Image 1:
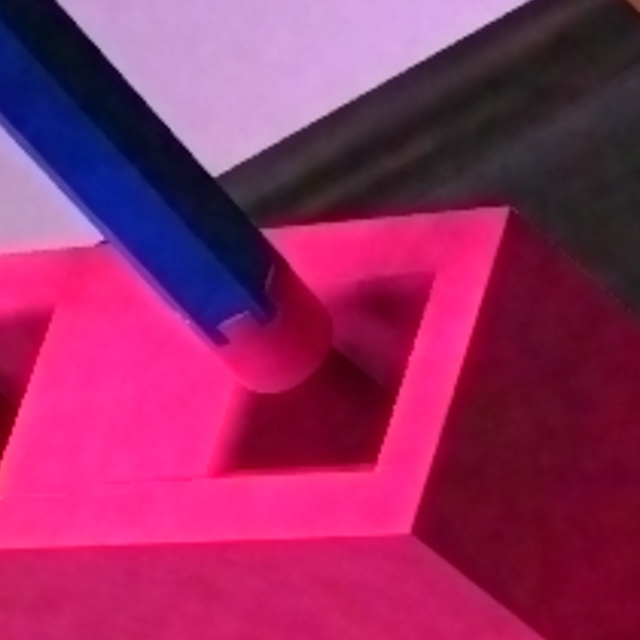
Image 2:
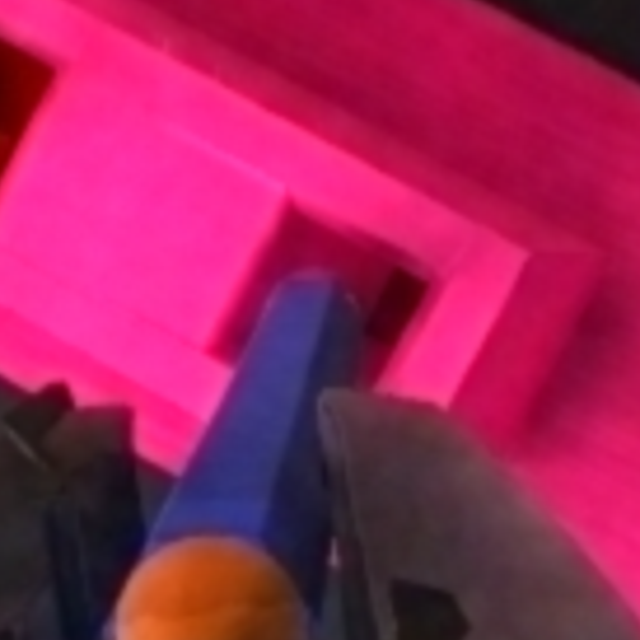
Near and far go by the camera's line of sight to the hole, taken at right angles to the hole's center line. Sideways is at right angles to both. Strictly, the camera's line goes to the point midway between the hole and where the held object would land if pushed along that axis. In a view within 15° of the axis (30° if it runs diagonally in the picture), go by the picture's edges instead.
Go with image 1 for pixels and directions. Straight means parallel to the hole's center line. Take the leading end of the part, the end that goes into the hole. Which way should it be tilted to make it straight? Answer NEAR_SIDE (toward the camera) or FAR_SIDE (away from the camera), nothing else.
NEAR_SIDE
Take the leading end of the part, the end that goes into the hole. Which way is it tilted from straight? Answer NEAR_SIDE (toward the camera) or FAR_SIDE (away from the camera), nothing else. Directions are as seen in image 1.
FAR_SIDE
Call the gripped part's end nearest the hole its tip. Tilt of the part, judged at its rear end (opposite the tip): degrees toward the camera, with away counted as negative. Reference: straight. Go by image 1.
9°
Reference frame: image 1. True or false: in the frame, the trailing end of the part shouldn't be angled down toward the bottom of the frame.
False
